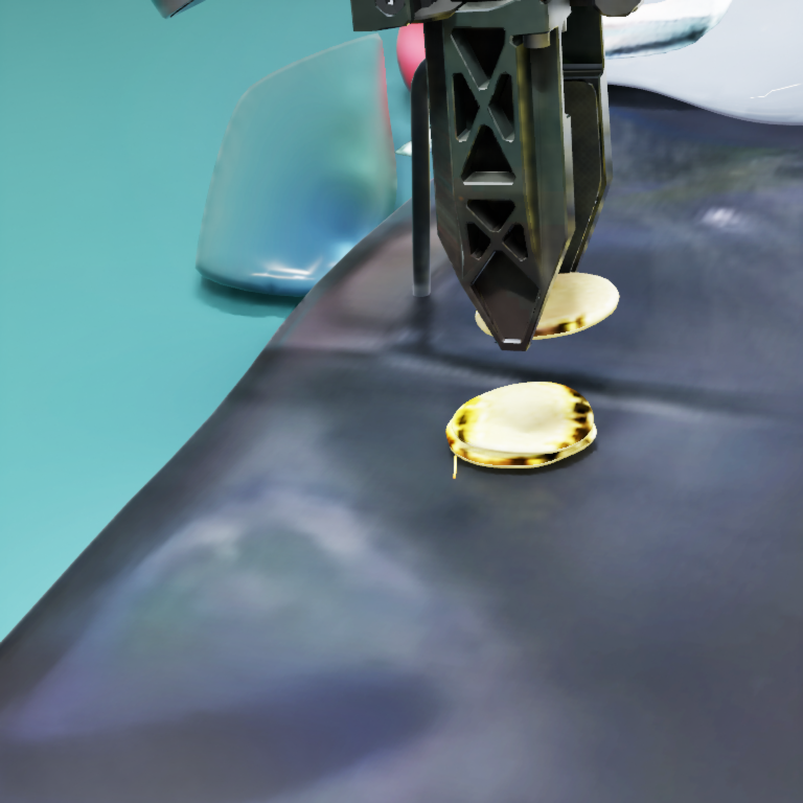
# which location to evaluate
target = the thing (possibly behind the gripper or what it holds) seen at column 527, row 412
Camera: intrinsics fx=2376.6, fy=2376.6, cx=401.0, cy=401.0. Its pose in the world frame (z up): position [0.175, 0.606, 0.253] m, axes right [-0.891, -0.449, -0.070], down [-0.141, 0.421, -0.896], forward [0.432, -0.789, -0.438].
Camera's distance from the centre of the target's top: 54.9 cm
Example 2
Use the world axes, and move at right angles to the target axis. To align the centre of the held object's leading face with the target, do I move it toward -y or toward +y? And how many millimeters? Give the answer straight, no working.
+y, 1 mm
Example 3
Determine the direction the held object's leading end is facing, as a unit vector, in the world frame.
[-0.11, -0.03, -0.99]
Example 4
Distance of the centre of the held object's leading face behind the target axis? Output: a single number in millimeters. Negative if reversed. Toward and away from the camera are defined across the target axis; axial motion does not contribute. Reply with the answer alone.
-1
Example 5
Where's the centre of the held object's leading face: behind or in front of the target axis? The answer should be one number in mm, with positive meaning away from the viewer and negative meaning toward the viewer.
-1
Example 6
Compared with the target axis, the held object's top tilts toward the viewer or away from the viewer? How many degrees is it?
Away, 1°
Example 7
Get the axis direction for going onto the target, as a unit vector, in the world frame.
[0.00, 0.00, -1.00]
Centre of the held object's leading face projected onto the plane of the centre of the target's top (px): (553, 413)
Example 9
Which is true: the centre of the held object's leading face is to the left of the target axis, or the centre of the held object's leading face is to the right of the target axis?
Right
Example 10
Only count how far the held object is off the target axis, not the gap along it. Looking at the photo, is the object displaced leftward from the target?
No
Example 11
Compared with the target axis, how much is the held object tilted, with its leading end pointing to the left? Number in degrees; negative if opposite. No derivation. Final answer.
-7
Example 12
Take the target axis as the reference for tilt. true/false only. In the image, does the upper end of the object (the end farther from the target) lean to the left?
true
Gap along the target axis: 25 mm
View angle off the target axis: 64°
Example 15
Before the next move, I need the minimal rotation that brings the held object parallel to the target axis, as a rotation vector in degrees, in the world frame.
[2, -7, 0]
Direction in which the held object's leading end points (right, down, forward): [0.19, 0.89, 0.41]
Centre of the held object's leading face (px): (548, 312)
